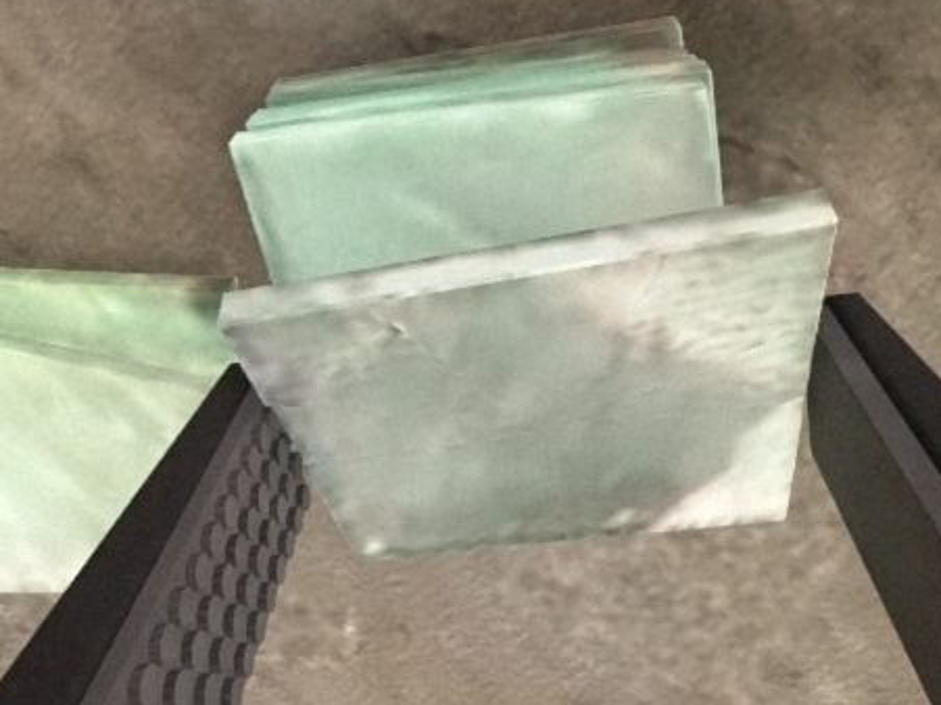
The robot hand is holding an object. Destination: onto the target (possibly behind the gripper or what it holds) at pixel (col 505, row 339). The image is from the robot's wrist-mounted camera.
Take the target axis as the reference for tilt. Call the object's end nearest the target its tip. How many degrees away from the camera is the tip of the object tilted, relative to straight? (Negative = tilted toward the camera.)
-20°
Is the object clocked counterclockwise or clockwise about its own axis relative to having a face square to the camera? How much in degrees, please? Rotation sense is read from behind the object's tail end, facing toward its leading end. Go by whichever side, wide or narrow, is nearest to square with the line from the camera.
4° counterclockwise
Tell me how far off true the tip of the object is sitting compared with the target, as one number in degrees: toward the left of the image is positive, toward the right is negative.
2°
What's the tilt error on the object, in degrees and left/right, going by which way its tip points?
2° left
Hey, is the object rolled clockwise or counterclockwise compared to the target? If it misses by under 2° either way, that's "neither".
neither
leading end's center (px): (542, 403)
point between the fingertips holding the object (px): (545, 375)
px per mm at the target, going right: 7.1
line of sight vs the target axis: 36°
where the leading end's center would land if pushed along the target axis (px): (539, 339)
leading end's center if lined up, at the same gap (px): (505, 403)
